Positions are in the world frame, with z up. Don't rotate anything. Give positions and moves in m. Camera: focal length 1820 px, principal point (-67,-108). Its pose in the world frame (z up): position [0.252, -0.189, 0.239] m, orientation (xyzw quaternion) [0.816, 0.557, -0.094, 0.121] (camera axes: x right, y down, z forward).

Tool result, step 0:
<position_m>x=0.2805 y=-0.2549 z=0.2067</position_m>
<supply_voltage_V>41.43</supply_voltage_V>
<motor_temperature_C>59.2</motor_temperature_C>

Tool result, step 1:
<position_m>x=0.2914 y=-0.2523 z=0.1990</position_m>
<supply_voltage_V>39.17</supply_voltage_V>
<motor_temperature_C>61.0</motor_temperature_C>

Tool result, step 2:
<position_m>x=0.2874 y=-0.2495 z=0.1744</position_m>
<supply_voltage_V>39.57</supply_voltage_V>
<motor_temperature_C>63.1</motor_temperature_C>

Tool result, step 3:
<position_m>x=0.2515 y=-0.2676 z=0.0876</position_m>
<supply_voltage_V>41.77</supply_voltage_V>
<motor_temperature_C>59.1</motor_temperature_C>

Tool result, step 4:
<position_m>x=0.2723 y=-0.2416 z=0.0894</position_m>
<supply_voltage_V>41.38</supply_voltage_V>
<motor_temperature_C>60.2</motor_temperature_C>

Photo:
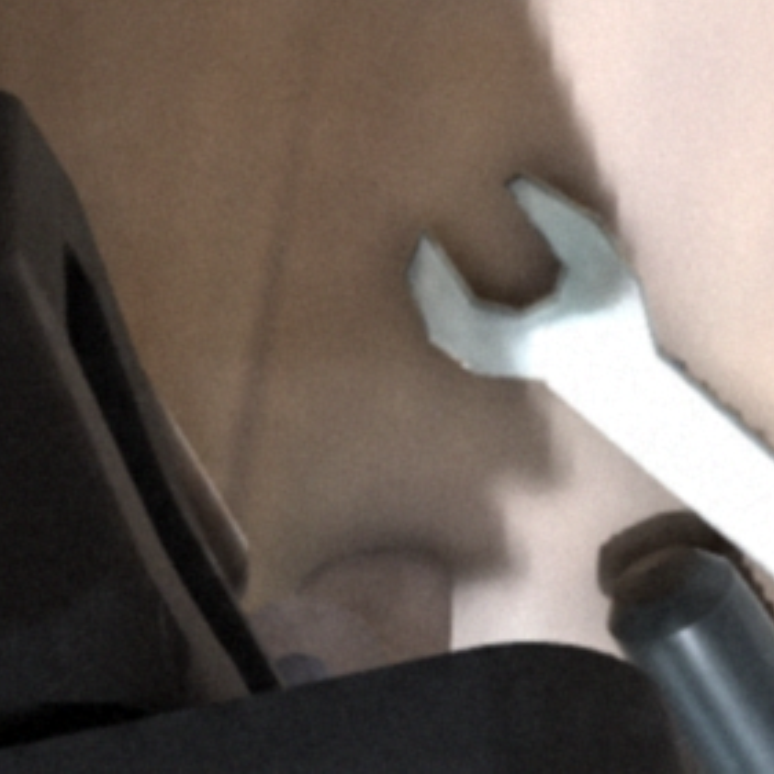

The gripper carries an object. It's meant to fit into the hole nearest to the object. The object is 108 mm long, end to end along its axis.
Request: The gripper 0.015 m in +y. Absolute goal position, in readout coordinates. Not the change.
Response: x=0.2723 y=-0.2266 z=0.0894
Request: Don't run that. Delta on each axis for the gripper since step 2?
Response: x=-0.0151 y=0.0079 z=-0.0850
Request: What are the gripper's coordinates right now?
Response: x=0.2723 y=-0.2416 z=0.0894
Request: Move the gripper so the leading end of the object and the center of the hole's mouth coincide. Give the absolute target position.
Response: x=0.2877 y=-0.2421 z=0.0822
